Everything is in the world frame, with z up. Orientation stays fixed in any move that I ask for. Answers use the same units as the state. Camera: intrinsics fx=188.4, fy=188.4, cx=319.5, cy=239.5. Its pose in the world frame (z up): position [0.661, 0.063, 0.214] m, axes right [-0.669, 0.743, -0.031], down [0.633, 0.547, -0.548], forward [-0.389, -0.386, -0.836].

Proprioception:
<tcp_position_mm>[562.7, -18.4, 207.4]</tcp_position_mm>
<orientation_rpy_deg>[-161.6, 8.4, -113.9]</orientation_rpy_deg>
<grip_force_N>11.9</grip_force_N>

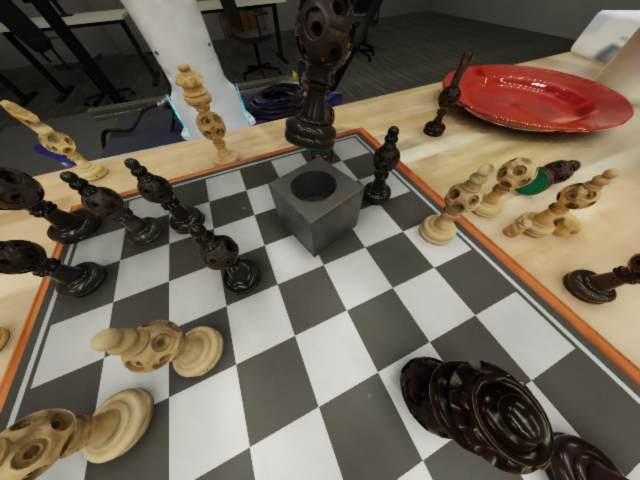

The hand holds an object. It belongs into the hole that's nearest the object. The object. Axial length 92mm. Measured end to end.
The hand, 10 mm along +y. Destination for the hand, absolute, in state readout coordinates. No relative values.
[562.7, -8.4, 207.4]
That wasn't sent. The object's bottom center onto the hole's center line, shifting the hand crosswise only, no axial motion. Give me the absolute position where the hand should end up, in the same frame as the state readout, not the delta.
[562.3, -18.0, 207.4]
